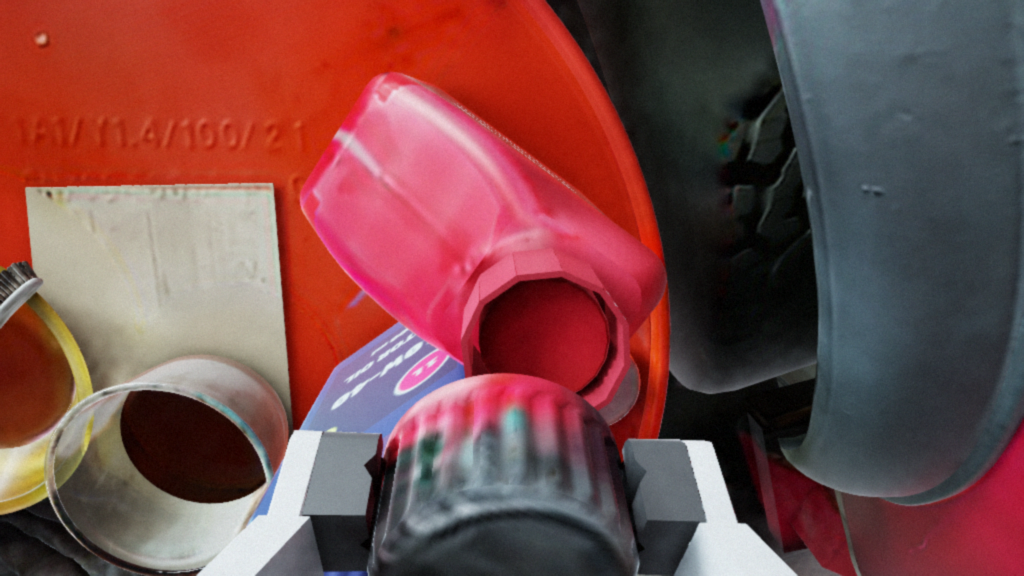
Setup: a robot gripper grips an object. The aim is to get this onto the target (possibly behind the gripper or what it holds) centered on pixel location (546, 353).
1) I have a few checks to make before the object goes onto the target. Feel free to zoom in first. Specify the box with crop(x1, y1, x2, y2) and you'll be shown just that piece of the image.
crop(290, 86, 780, 576)
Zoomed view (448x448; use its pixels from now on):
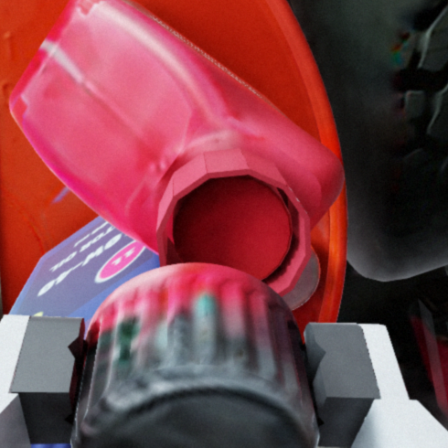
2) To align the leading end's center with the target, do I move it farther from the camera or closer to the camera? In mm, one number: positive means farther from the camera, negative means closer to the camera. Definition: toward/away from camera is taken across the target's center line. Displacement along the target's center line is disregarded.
-11.7
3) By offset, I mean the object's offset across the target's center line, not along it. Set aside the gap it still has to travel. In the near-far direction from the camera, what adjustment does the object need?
Move it nearer the camera.
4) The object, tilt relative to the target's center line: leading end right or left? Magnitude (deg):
2 degrees right
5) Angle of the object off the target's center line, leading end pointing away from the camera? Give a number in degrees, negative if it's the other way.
-9
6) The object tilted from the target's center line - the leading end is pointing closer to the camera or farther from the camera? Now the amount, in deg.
9 degrees closer
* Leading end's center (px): (193, 354)
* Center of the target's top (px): (234, 244)
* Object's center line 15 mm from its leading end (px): (194, 410)
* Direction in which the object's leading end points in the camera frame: [-0.03, -0.42, 0.90]
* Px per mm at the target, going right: 4.1
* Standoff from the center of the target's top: 27.1 mm
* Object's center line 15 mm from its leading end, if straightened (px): (195, 400)
